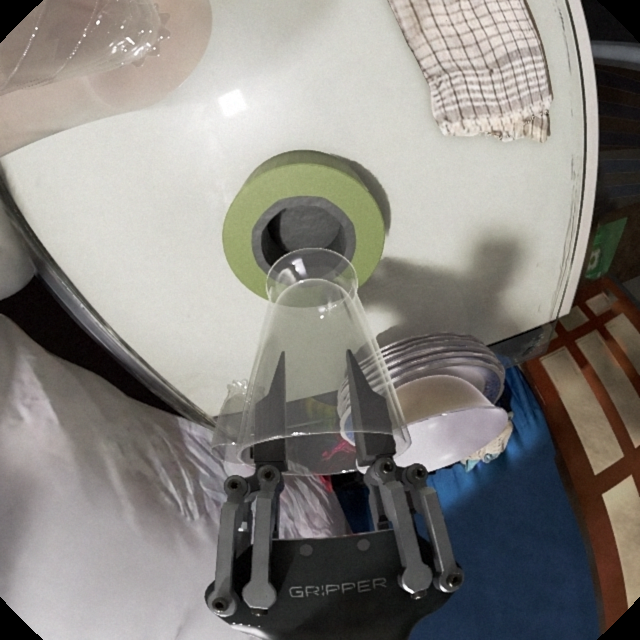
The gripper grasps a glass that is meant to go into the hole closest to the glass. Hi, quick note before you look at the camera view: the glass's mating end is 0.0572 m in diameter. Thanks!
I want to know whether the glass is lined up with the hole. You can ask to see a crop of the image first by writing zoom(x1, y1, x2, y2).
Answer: zoom(110, 100, 500, 490)
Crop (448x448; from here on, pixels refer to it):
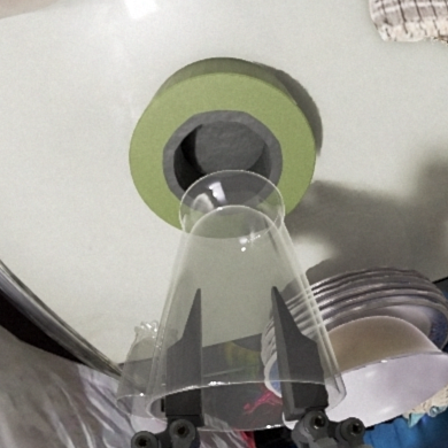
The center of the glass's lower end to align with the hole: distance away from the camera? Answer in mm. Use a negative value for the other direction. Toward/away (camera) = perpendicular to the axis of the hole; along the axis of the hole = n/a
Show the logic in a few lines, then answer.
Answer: Leading end at [231, 209], hole at [222, 166]
Gap along the axis ≈ 30.9 mm
Pushed straight in, it lands at [230, 181]
Its miss has a component of 15.3 px away from the camera
Scale that way ≈ 1.41 px/mm
Offset = 15.3 / 1.41 = 10.9 mm
=> -10.9
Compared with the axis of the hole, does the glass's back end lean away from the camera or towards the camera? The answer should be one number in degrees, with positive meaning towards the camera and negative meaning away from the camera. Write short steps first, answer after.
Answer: Leading end at [231, 209]
50 mm back along its center line: [237, 284]
If it were straight, that would be at [235, 276]
The difference has a component of 8.8 px away from the camera
At about 1.52 px/mm, that's 8.8 / 1.52 = 5.8 mm
Its back end leans asin(5.8 / 50) = 7° that way, so its leading end points towards the camera
=> -7
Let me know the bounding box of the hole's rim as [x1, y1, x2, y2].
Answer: [173, 121, 271, 207]
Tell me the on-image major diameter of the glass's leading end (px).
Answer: 101 px
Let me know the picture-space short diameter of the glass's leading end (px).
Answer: 75 px
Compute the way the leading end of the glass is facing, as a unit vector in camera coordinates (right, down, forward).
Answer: [-0.07, -0.76, 0.65]
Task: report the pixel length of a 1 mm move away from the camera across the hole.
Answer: 1.4
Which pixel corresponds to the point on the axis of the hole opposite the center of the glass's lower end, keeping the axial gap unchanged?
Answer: [223, 193]
